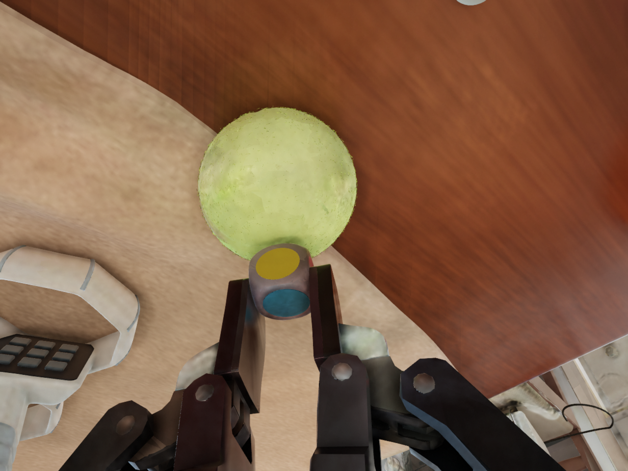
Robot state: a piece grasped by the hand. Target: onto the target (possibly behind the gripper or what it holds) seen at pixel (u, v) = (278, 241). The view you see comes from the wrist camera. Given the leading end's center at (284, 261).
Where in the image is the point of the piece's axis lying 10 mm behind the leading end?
(284, 283)
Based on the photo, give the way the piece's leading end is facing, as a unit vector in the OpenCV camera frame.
[-0.06, -0.67, 0.74]
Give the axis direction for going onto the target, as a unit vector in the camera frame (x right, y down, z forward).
[-0.06, -0.67, 0.74]
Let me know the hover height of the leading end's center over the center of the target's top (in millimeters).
8.0
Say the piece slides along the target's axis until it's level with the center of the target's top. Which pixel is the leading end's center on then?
(284, 246)
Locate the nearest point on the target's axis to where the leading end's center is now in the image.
(278, 256)
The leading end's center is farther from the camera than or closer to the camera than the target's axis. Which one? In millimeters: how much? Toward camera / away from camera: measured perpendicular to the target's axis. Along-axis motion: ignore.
2.5 mm farther
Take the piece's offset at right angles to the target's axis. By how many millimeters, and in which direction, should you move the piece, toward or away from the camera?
2.5 mm toward the camera
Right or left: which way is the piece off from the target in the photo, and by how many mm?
Right, 2.0 mm
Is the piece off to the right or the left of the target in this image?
The right
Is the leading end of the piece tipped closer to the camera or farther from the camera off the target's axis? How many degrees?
0 deg
